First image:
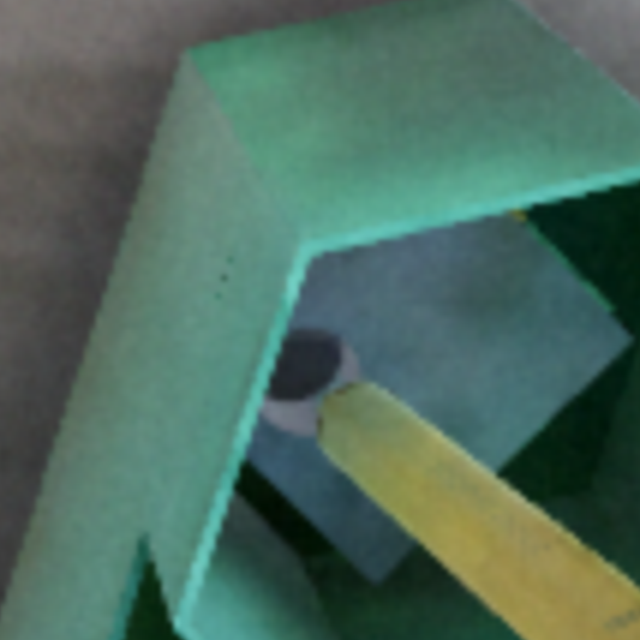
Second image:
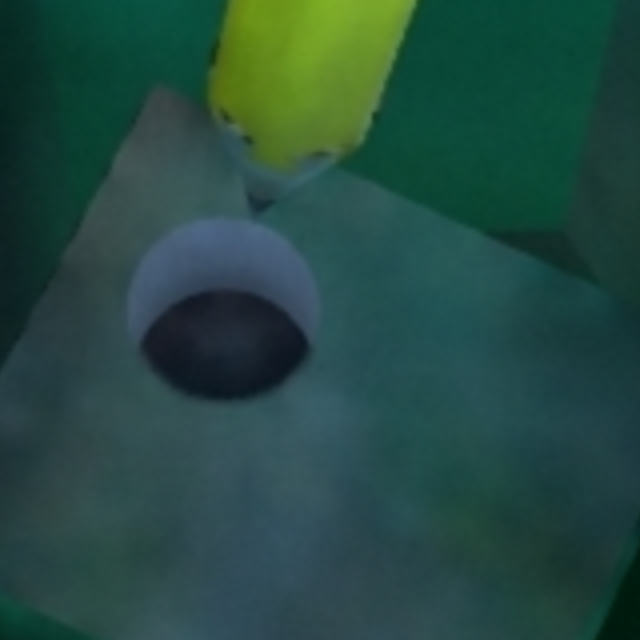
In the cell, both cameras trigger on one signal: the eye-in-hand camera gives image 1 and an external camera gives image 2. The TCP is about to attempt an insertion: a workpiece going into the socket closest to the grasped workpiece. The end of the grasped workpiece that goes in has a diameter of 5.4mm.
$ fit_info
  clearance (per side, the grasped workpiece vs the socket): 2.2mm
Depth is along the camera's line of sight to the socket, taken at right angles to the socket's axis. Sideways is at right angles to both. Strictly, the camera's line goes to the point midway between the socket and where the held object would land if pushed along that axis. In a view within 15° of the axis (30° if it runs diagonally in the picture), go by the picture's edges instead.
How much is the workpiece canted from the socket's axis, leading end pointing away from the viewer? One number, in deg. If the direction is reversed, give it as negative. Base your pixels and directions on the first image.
+3.0
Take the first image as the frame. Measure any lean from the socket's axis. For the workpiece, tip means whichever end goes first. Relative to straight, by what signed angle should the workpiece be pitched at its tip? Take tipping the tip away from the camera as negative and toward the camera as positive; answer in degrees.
+3.0°
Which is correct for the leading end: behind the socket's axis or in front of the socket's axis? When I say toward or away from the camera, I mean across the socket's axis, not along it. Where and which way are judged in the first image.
in front
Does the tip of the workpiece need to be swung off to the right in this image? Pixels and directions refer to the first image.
Yes.
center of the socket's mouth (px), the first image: [307, 380]
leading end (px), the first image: [324, 395]
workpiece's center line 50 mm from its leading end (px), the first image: [451, 503]
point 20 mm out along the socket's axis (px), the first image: [338, 438]
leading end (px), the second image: [256, 208]
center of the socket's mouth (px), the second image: [223, 308]
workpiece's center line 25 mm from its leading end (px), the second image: [319, 7]
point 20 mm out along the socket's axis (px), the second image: [220, 170]
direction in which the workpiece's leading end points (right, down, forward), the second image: [-0.10, 0.27, 0.96]
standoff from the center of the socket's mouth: 1.3 cm
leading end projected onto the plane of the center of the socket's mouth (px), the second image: [256, 293]
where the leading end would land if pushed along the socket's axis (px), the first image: [304, 360]
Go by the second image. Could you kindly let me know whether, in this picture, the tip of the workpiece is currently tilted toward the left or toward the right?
The tip is tilted toward the left.
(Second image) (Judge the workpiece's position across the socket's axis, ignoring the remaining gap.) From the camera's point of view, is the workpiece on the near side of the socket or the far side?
The far side.
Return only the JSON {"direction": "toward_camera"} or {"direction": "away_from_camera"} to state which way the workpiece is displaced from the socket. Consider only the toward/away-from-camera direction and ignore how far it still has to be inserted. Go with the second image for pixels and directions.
{"direction": "away_from_camera"}
